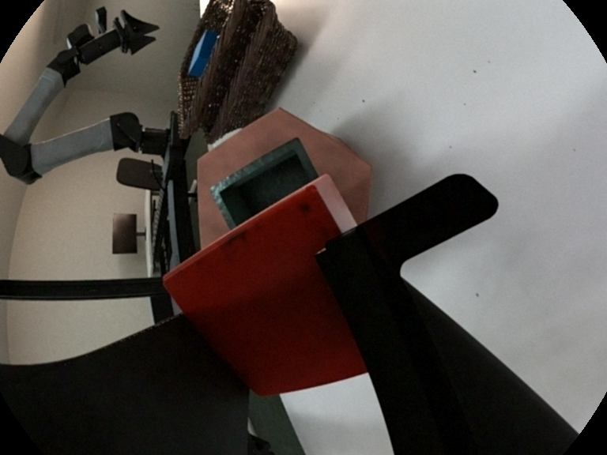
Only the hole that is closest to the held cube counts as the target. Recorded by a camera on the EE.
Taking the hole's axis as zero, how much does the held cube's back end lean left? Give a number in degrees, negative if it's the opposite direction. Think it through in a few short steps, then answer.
Leading end at (306, 253)
50 mm back along its center line: (275, 328)
If it were straight, that would be at (277, 328)
The difference has a component of 1.4 px left
At about 4.02 px/mm, that's 1.4 / 4.02 = 0.3 mm
Its back end leans asin(0.3 / 50) = 0° that way
Final answer: 0
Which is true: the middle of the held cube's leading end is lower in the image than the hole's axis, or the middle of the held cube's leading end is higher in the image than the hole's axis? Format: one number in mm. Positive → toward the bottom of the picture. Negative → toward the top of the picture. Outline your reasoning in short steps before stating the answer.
Leading end at (306, 253), hole at (274, 212)
Gap along the axis ≈ 29.0 mm
Pushed straight in, it lands at (313, 234)
Its miss has a component of 20.8 px toward the bottom of the picture
Scale that way ≈ 1.78 px/mm
Offset = 20.8 / 1.78 = 11.7 mm
Final answer: +11.7
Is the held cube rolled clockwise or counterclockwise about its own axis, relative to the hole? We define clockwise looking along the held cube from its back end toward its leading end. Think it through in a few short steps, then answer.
Across its leading end, its midline runs from (275, 203) to (333, 298)
Matched to the hole, that would run from (278, 201) to (330, 299)
So it's rolled about 4° counterclockwise
Final answer: counterclockwise
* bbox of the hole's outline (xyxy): [218, 148, 337, 268]
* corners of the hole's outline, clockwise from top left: (218, 192), (294, 148), (337, 234), (259, 268)
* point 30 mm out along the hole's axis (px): (256, 226)
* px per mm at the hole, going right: 1.8
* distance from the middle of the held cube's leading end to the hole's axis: 24.4 mm
